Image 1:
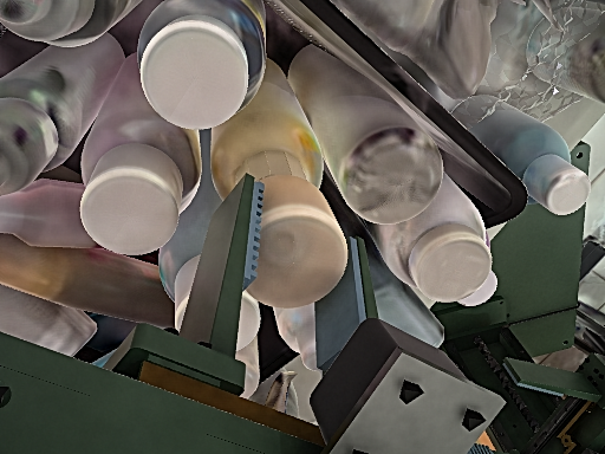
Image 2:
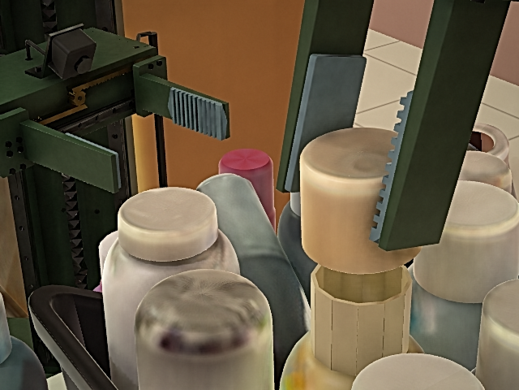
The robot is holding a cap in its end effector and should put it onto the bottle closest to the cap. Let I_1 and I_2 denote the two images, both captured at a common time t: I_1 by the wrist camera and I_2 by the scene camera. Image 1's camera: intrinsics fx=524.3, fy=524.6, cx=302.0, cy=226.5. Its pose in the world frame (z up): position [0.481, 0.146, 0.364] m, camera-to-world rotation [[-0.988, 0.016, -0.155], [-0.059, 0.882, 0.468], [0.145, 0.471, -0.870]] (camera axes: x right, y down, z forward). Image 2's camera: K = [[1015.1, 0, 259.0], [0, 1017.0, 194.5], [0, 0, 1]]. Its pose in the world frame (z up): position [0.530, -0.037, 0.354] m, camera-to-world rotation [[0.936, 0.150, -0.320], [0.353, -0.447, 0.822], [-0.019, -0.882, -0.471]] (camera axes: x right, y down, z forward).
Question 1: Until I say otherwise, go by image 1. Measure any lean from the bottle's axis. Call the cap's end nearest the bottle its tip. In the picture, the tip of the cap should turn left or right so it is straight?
right

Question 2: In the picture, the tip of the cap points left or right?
left

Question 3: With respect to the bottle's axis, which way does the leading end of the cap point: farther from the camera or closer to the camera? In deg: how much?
2° farther

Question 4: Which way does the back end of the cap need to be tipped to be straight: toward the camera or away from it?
The back end needs to be tipped away from the camera.

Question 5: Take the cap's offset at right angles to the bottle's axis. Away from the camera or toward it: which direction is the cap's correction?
Away from the camera.

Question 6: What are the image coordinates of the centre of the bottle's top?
[277, 211]

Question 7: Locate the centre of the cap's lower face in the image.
[280, 222]

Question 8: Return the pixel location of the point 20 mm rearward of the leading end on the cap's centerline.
[288, 246]

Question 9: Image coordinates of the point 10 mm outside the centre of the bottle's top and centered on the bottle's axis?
[280, 222]

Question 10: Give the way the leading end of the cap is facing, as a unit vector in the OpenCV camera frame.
[-0.18, -0.43, 0.88]

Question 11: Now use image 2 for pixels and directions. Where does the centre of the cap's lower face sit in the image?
[362, 240]

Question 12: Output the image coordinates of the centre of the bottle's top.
[361, 277]

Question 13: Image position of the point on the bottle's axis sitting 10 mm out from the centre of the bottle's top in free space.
[362, 251]

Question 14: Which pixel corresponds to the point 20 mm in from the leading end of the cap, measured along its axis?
[361, 187]

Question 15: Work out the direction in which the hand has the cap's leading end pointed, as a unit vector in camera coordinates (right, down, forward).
[0.07, 0.87, 0.49]

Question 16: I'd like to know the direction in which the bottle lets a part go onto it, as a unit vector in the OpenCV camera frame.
[0.02, 0.88, 0.47]

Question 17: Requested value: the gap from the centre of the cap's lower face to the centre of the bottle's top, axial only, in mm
16

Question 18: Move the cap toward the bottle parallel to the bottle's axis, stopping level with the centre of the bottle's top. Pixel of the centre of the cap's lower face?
[360, 282]

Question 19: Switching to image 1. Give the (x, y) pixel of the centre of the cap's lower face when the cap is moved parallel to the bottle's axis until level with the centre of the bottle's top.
[276, 204]

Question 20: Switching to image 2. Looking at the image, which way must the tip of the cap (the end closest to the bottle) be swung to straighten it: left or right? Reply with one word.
left
